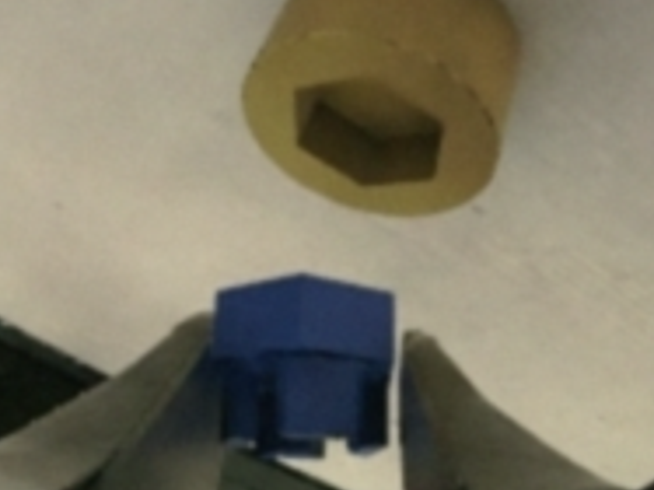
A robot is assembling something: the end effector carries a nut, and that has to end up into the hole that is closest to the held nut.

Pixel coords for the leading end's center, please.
[306, 307]

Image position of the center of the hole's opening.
[366, 135]

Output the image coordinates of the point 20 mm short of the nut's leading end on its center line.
[303, 423]

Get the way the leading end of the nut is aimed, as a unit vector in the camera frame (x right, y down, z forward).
[0.01, -0.95, 0.31]

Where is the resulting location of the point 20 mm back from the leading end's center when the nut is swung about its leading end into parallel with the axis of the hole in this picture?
[269, 412]

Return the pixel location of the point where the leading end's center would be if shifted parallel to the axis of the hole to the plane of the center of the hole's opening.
[372, 129]

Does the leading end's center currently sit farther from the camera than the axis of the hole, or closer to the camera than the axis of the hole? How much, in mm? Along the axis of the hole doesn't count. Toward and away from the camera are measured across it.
closer, 2.4 mm

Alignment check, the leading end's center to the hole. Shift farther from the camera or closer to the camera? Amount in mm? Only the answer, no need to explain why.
farther, 2.4 mm

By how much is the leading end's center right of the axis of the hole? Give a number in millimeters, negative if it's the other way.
0.7

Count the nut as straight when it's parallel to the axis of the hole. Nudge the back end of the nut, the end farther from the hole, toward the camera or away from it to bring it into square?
Toward the camera

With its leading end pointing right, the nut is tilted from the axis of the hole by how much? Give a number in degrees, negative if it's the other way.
-17

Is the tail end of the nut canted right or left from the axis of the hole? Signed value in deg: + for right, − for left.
17

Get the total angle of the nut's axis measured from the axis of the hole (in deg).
18°
